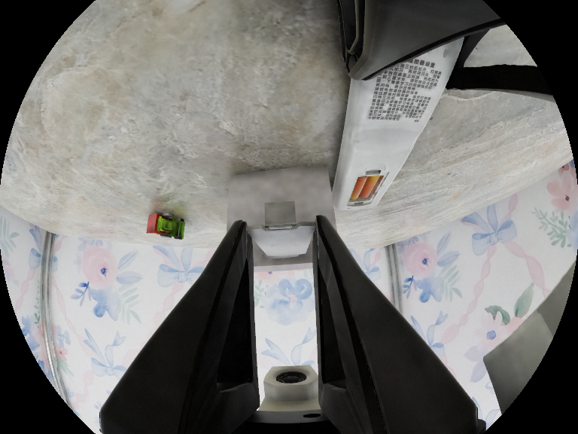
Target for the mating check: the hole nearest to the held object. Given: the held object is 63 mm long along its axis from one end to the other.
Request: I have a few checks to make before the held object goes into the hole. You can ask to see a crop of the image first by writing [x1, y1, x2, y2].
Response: [210, 180, 330, 300]
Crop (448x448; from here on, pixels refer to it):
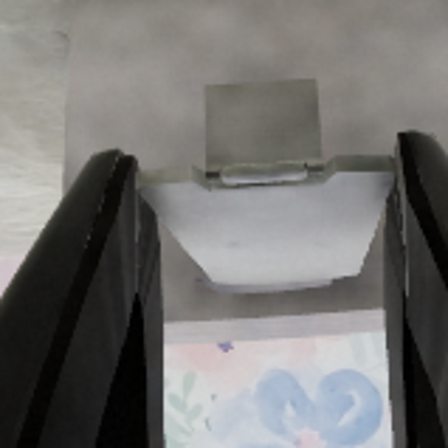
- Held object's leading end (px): [285, 275]
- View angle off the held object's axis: 9.5°
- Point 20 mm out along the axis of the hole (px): [241, 265]
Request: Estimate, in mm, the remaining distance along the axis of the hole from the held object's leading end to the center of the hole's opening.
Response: Unclear when looking along the axis: roughly 10 to 25 mm. A side view would settle it.
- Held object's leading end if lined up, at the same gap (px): [248, 271]
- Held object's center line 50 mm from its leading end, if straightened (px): [224, 209]
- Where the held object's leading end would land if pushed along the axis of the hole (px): [294, 285]
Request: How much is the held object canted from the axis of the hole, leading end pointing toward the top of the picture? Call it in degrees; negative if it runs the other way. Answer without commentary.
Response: -1.2
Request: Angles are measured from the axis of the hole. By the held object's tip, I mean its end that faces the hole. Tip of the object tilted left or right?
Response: Left
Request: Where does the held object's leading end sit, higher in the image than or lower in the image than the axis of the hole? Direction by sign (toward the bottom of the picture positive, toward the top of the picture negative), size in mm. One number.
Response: +1
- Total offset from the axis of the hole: 6 mm
